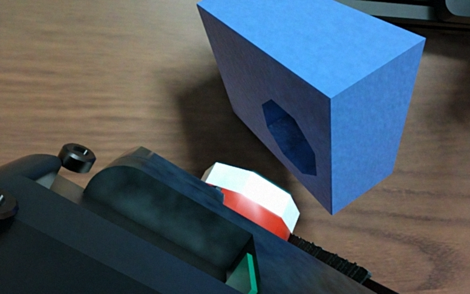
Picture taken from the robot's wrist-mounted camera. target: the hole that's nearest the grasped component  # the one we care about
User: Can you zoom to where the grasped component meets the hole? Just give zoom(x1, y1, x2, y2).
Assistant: zoom(120, 44, 370, 294)
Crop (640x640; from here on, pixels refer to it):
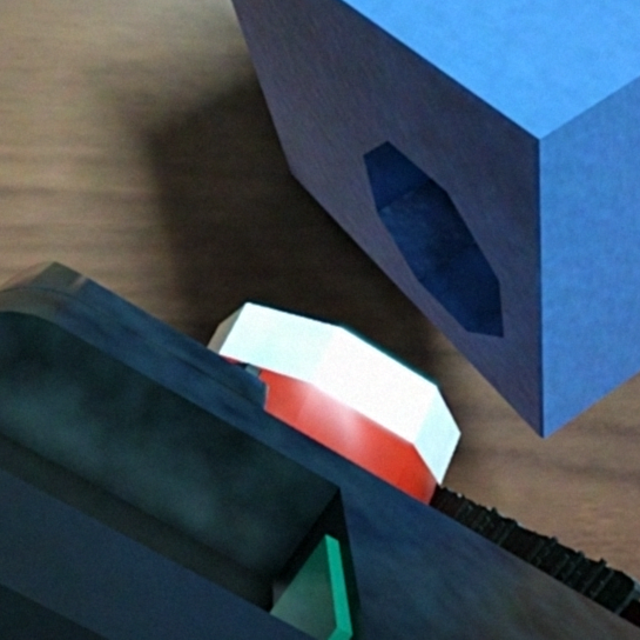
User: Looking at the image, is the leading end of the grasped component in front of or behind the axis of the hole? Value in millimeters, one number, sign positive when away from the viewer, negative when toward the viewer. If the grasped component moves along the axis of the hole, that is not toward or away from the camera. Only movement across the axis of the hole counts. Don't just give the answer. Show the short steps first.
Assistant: Leading end at [336, 375], hole at [430, 242]
Gap along the axis ≈ 30.6 mm
Pushed straight in, it lands at [484, 277]
Its miss has a component of 25.6 px toward the viewer
Scale that way ≈ 1.83 px/mm
Offset = 25.6 / 1.83 = 14.0 mm
=> -14.0
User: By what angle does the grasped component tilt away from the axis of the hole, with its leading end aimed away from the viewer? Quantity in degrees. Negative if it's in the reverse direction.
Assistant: 14
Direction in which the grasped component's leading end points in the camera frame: [0.43, -0.81, 0.39]
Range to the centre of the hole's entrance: 15.2 cm
